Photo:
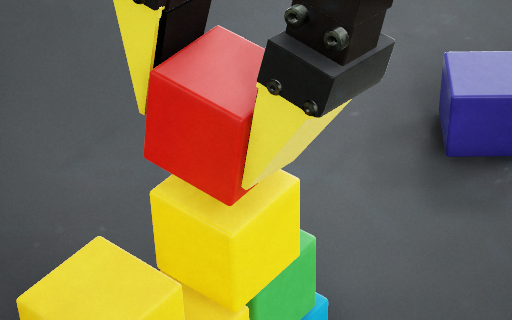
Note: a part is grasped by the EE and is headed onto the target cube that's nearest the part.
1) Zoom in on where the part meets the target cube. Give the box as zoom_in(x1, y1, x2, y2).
zoom_in(80, 30, 340, 290)
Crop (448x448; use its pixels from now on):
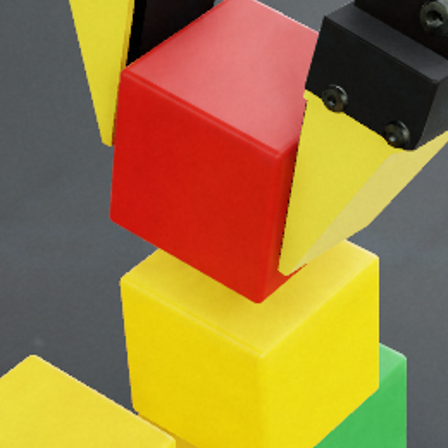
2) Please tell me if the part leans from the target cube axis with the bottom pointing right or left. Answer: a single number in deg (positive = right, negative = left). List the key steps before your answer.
Bottom at [238, 218]
20 mm back along its center line: [250, 119]
If it were straight, that would be at [233, 118]
The difference has a component of 17.5 px right
At about 6.52 px/mm, that's 17.5 / 6.52 = 2.7 mm
Its top leans asin(2.7 / 20) = 8° that way, so its bottom points left
Answer: -8
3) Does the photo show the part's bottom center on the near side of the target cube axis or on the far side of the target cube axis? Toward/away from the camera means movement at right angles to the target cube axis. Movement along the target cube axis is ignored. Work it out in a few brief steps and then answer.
Bottom at [238, 218], target cube at [249, 266]
Gap along the axis ≈ 5.5 mm
Pushed straight on, it lands at [240, 244]
Its miss has a component of 22.1 px to the far side
Scale that way ≈ 4.09 px/mm
Offset = 22.1 / 4.09 = 5.4 mm
Answer: far side
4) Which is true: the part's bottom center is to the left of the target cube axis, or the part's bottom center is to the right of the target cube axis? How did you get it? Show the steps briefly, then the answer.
Bottom at [238, 218], target cube at [249, 266]
Gap along the axis ≈ 5.5 mm
Pushed straight on, it lands at [240, 244]
Its miss has a component of 8.4 px left
Scale that way ≈ 6.25 px/mm
Offset = 8.4 / 6.25 = 1.3 mm
Answer: left
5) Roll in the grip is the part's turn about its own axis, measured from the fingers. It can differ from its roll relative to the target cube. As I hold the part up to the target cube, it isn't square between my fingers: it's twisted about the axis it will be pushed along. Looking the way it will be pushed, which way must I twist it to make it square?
Clockwise
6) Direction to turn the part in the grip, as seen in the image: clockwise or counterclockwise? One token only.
clockwise
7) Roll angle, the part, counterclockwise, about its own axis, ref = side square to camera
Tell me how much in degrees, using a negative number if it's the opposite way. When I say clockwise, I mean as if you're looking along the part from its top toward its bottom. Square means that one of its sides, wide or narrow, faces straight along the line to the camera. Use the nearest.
-32
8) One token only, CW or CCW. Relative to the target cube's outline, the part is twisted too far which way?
CCW
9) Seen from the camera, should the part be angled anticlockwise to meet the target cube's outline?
No
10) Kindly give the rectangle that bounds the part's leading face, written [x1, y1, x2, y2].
[105, 135, 368, 309]
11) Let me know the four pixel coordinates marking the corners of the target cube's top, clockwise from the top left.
[115, 277], [238, 182], [383, 254], [261, 358]
